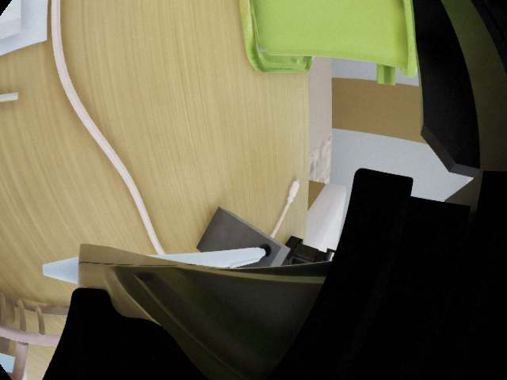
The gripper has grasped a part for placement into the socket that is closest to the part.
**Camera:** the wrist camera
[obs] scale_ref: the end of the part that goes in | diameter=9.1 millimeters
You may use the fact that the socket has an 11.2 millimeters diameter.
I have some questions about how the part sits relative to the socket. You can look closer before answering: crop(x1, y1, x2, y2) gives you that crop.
crop(210, 200, 310, 300)
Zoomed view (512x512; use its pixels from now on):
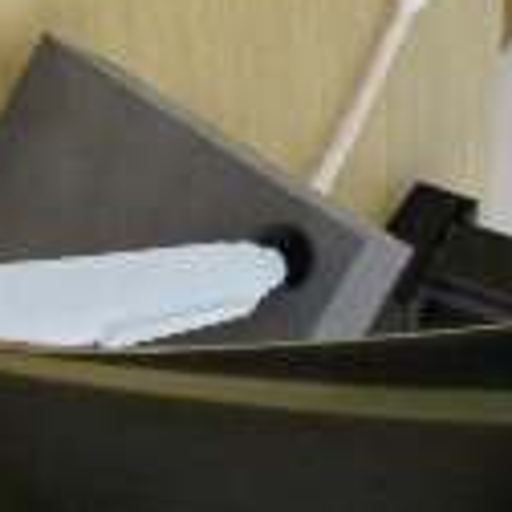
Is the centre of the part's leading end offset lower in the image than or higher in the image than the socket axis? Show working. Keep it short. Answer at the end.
Leading end at (267, 268), socket at (279, 257)
Gap along the axis ≈ 1.5 mm
Pushed straight in, it lands at (271, 268)
Its miss has a component of 12.3 px toward the bottom of the picture
Scale that way ≈ 6.27 px/mm
Offset = 12.3 / 6.27 = 2.0 mm
=> lower
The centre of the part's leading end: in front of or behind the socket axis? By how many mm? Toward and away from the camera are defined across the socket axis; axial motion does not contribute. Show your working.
Leading end at (267, 268), socket at (279, 257)
Gap along the axis ≈ 1.5 mm
Pushed straight in, it lands at (271, 268)
Its miss has a component of 7.0 px away from the viewer
Scale that way ≈ 5.76 px/mm
Offset = 7.0 / 5.76 = 1.2 mm
=> behind, 1.2 mm
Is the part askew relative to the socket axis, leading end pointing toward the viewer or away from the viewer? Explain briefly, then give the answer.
Leading end at (267, 268)
50 mm back along its center line: (90, 298)
If it were straight, that would be at (86, 243)
The difference has a component of 10.3 px toward the viewer
At about 7.1 px/mm, that's 10.3 / 7.1 = 1.5 mm
Its rear end leans asin(1.5 / 50) = 2° that way, so its leading end points away from the viewer
=> away
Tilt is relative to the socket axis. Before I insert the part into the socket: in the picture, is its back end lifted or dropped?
Dropped
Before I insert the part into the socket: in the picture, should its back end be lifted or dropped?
Lifted
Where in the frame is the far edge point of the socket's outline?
(247, 253)
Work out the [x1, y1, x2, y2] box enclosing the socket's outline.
[247, 222, 312, 292]
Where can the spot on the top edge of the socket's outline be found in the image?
(284, 222)
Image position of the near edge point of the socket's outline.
(312, 261)
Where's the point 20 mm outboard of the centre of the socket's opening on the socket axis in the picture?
(221, 248)
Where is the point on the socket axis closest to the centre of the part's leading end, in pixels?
(275, 256)
